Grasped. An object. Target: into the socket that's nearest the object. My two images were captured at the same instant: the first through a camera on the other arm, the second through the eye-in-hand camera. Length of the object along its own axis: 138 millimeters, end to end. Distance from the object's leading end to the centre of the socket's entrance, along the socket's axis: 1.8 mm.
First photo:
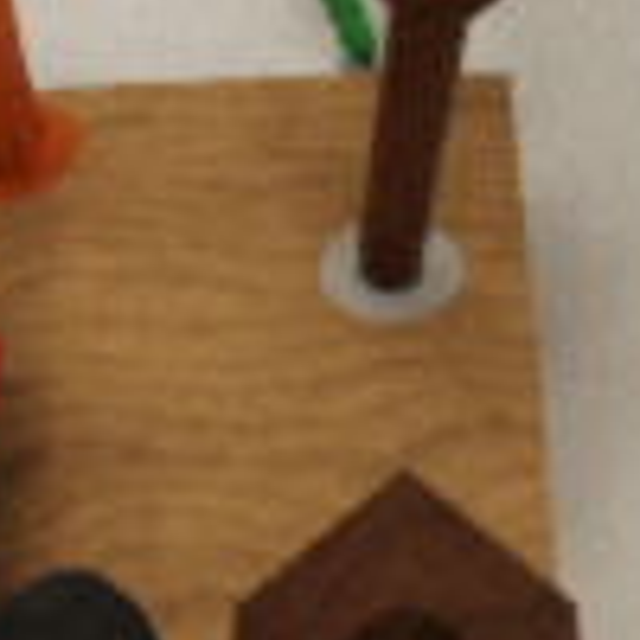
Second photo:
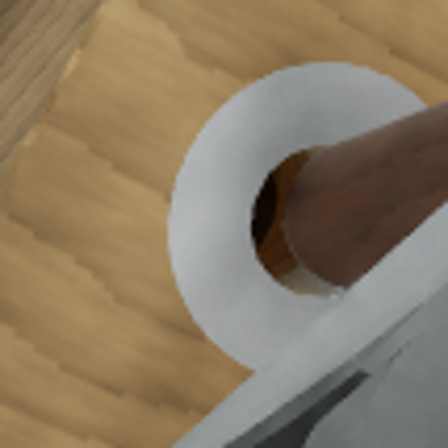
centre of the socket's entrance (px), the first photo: (391, 268)
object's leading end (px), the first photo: (389, 261)
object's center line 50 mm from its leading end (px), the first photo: (421, 61)
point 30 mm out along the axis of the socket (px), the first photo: (389, 133)
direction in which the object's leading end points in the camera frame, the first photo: [-0.11, 0.35, 0.93]
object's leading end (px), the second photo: (337, 221)
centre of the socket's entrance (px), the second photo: (322, 221)
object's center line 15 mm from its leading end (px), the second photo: (417, 195)
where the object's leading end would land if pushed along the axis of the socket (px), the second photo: (327, 220)
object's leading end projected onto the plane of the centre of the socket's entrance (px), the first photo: (389, 269)
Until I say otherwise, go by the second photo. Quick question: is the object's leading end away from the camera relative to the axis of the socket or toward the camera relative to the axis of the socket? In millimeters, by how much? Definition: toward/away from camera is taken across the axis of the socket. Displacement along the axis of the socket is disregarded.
away, 0.4 mm
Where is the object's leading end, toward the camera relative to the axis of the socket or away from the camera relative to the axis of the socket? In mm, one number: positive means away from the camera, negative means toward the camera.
0.4
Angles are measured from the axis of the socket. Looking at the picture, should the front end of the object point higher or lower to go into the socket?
higher
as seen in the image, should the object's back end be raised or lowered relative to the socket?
it should be lowered.
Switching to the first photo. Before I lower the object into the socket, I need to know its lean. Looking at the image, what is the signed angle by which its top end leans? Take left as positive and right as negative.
-5.6°
